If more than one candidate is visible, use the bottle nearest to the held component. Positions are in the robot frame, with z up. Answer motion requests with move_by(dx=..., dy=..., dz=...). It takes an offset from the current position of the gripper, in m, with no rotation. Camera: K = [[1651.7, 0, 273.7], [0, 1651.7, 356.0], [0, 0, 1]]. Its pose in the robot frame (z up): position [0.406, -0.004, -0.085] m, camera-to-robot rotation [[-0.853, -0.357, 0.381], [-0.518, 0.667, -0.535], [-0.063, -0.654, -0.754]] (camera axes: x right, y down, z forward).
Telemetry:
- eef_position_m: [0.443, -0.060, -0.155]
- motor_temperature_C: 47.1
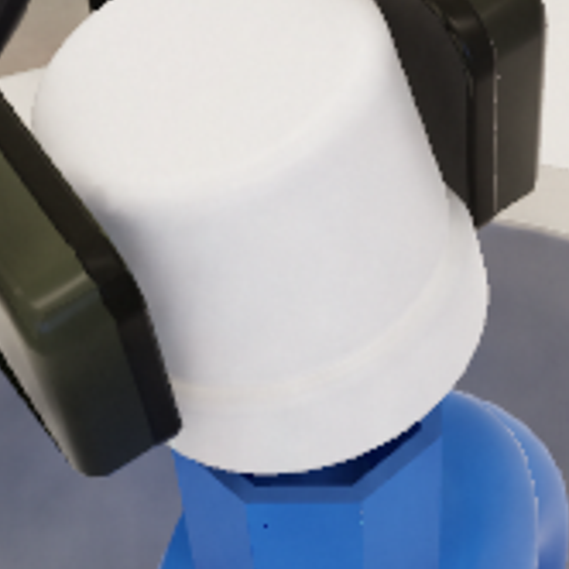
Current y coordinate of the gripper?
-0.060
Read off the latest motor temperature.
47.1 C
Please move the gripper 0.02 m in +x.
move_by(dx=0.020, dy=0.000, dz=0.000)
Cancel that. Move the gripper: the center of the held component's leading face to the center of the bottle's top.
move_by(dx=0.000, dy=0.000, dz=-0.008)
